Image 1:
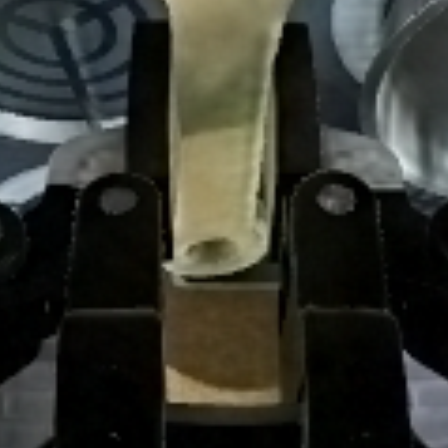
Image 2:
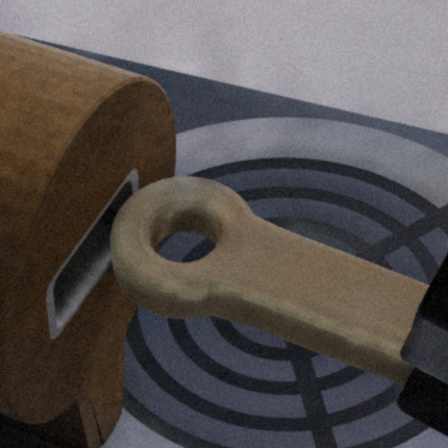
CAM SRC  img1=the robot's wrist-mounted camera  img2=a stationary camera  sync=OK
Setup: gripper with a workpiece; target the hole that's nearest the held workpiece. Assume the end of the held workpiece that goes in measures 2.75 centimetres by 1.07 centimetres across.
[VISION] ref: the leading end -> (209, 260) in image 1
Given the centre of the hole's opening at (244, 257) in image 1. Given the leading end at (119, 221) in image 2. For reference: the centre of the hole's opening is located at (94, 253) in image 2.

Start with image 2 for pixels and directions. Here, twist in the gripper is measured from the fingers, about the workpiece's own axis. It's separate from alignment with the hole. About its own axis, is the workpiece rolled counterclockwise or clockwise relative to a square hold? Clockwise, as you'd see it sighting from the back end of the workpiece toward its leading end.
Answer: counterclockwise

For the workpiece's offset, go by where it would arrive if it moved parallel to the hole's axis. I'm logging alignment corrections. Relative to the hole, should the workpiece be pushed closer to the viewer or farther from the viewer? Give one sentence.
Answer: It should be pushed closer to the viewer.

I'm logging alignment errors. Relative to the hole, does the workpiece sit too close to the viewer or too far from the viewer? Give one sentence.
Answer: It sits too far from the viewer.

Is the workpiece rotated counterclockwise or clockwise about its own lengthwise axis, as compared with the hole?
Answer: counterclockwise

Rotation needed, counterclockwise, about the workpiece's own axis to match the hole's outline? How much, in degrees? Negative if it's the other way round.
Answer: -7

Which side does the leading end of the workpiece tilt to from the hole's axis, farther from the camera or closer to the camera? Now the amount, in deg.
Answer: closer, 3 deg

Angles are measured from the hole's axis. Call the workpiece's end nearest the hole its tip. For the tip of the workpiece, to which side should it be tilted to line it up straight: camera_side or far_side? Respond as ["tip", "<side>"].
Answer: ["tip", "far_side"]
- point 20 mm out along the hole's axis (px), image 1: (249, 223)
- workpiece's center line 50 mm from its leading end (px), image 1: (216, 147)
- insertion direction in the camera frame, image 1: [-0.03, 0.57, 0.82]
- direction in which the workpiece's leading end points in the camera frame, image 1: [-0.04, 0.62, 0.78]
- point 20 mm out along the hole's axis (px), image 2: (189, 287)
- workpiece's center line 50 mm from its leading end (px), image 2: (362, 319)
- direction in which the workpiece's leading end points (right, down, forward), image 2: [-0.86, -0.37, 0.34]
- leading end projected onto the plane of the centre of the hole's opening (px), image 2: (116, 219)
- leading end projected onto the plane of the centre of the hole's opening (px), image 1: (208, 261)

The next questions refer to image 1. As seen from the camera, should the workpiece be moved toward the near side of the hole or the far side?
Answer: far
